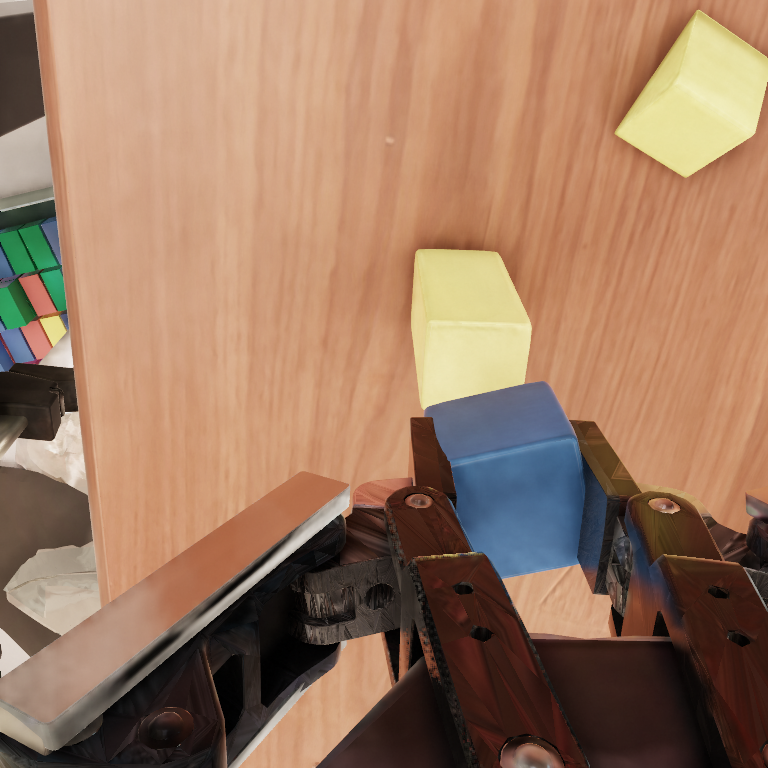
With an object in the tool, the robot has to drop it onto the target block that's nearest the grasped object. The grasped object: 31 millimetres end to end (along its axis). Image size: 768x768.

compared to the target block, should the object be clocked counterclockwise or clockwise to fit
clockwise

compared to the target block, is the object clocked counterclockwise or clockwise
counterclockwise

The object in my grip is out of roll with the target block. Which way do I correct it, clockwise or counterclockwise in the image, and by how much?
Clockwise, by 16°.

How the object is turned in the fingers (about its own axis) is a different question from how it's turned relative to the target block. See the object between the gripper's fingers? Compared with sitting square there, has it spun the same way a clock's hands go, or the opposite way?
It has spun the opposite way to a clock's hands, by 15°.

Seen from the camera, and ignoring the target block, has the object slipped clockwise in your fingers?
No

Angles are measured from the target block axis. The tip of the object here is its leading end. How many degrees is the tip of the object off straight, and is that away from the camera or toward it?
8°, away from the camera

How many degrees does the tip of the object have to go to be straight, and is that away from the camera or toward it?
8°, toward the camera

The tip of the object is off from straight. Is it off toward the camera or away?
away

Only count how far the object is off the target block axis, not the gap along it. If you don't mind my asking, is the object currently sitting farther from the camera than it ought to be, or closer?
farther

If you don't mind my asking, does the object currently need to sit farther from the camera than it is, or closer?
closer
